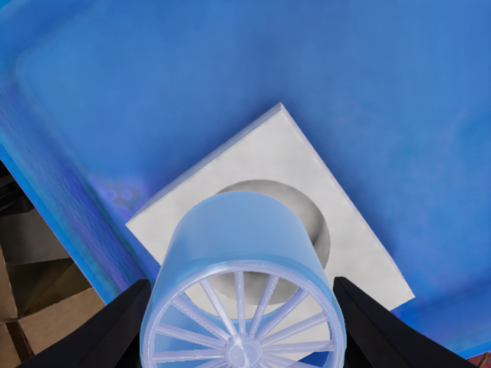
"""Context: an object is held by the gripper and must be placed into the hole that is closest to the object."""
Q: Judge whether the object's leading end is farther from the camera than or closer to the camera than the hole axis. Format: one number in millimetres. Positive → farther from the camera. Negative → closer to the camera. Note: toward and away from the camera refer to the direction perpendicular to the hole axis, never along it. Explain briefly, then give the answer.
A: Leading end at [240, 259], hole at [260, 245]
Gap along the axis ≈ 20.6 mm
Pushed straight in, it lands at [244, 237]
Its miss has a component of 6.4 px closer to the camera
Scale that way ≈ 2.06 px/mm
Offset = 6.4 / 2.06 = 3.1 mm
Answer: -3.1

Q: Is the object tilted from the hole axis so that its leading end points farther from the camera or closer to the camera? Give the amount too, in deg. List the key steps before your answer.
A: Leading end at [240, 259]
50 mm back along its center line: [243, 343]
If it were straight, that would be at [224, 348]
The difference has a component of 7.8 px closer to the camera
At about 3.09 px/mm, that's 7.8 / 3.09 = 2.5 mm
Its tail end leans asin(2.5 / 50) = 3° that way, so its leading end points farther from the camera
Answer: 3° farther

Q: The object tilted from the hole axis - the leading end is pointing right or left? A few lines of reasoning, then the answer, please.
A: Leading end at [240, 259]
50 mm back along its center line: [243, 343]
If it were straight, that would be at [224, 348]
The difference has a component of 18.7 px right
At about 3.74 px/mm, that's 18.7 / 3.74 = 5.0 mm
Its tail end leans asin(5.0 / 50) = 6° that way, so its leading end points left
Answer: left

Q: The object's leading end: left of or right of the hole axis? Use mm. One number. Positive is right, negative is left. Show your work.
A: Leading end at [240, 259], hole at [260, 245]
Gap along the axis ≈ 20.6 mm
Pushed straight in, it lands at [244, 237]
Its miss has a component of 17.0 px left
Scale that way ≈ 2.27 px/mm
Offset = 17.0 / 2.27 = 7.5 mm
Answer: -7.5

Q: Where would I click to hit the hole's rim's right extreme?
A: [329, 255]

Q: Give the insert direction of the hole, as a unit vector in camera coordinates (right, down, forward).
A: [0.07, -0.30, 0.95]

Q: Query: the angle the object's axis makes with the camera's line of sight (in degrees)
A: 26

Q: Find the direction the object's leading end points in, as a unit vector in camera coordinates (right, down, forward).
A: [-0.03, -0.26, 0.97]

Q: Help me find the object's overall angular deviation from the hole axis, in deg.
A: 6
